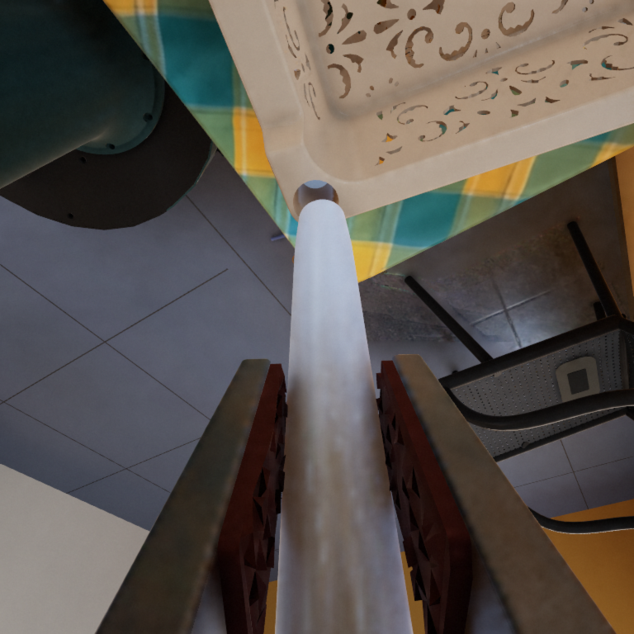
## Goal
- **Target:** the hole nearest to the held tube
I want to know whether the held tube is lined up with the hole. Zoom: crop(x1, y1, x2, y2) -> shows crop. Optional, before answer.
crop(200, 120, 430, 350)
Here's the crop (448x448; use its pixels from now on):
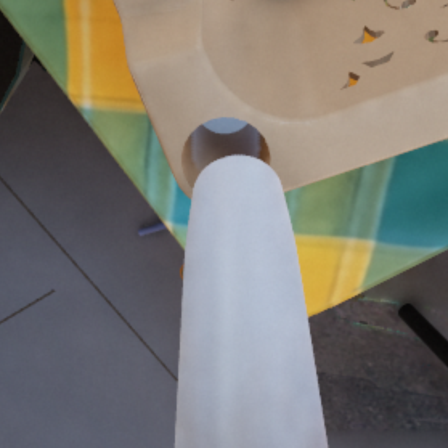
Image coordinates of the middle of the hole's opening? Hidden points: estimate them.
(225, 161)
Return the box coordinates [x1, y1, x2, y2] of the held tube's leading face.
[192, 153, 282, 234]
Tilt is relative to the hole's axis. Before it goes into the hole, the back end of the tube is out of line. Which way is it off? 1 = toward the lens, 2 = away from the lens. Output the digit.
2
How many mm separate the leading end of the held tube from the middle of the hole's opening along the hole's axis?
14.6 mm
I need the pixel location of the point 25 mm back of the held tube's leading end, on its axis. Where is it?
(242, 284)
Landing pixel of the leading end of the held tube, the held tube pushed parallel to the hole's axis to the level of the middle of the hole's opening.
(236, 160)
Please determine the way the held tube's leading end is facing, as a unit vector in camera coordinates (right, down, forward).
[-0.02, -0.69, 0.72]
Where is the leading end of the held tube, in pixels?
(237, 195)
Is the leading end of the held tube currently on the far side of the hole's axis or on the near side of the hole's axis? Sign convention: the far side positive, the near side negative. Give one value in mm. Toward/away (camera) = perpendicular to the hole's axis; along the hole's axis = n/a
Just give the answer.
-0.2
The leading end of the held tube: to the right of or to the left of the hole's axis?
right
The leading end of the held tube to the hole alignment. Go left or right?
left
